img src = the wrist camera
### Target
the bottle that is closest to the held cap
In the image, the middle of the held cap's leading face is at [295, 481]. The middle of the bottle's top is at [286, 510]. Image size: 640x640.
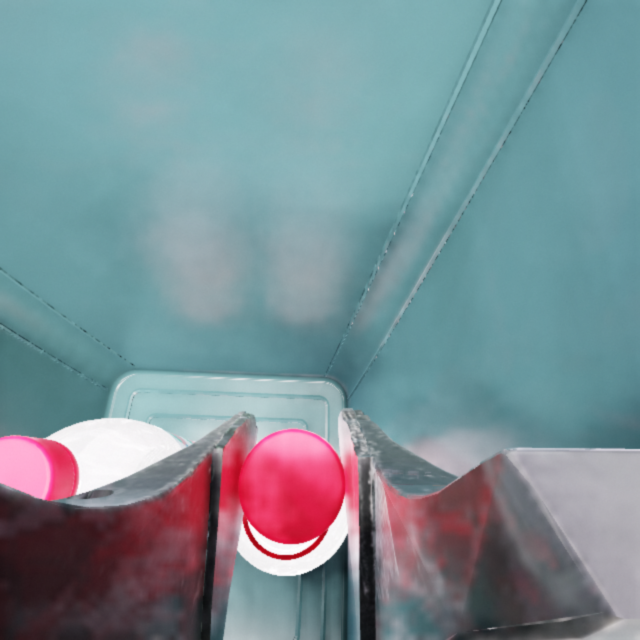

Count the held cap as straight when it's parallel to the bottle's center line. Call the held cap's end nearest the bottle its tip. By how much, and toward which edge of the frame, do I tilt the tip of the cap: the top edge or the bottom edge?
4° toward the bottom edge
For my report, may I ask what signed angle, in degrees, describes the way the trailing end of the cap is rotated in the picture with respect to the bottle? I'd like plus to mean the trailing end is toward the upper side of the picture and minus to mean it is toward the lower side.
-4°
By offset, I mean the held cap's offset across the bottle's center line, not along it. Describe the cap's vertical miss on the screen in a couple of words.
Too far up
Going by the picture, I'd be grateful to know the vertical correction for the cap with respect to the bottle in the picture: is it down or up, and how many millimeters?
Down, 9 mm
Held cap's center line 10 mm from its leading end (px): [292, 483]
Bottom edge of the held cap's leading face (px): [294, 537]
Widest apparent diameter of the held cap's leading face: 108 px
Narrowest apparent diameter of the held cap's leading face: 99 px
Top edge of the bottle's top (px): [288, 468]
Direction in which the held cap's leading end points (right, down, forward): [0.03, 0.31, 0.95]
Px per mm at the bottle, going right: 3.2
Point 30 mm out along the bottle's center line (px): [284, 518]
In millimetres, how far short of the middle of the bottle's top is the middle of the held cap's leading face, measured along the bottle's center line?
Hard to tell when looking along the axis: roughly 0 to 15 mm. A side view would settle it.
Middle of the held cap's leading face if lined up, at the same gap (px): [286, 511]
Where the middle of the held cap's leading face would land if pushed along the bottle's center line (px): [295, 481]
